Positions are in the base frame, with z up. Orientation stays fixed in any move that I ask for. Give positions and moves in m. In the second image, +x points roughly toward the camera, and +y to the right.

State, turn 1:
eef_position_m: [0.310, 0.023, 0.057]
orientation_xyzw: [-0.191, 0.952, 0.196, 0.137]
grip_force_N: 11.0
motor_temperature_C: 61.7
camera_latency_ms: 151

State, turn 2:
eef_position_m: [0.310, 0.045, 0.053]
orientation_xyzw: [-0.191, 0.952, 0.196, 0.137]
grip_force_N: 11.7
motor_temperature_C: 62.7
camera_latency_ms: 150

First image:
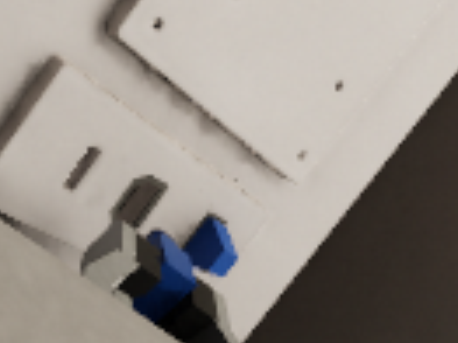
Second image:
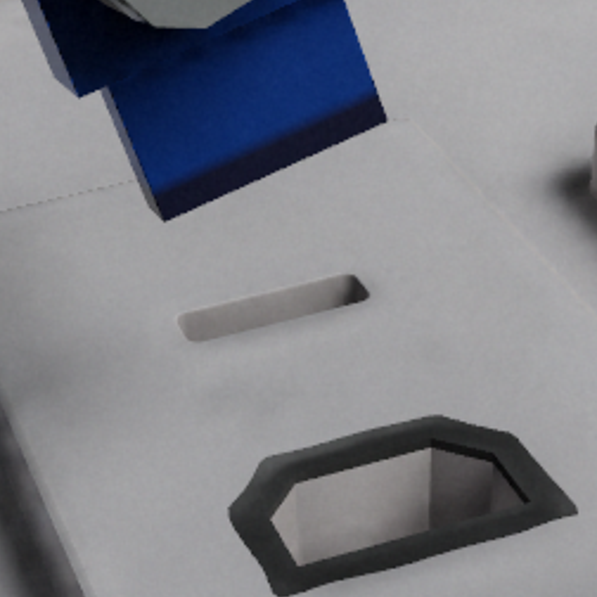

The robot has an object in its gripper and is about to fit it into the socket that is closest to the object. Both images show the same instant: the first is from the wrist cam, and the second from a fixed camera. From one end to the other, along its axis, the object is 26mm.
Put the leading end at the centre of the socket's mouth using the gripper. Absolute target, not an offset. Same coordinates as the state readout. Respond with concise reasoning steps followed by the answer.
Now at [0.310, 0.045, 0.053]
Move by [0.004, 0.009, -0.026]
x: 0.310 + 0.004 = 0.314
y: 0.045 + 0.009 = 0.054
z: 0.053 - 0.026 = 0.027
Answer: [0.314, 0.054, 0.027]
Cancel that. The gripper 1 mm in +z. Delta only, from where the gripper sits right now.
[0.000, 0.000, 0.001]
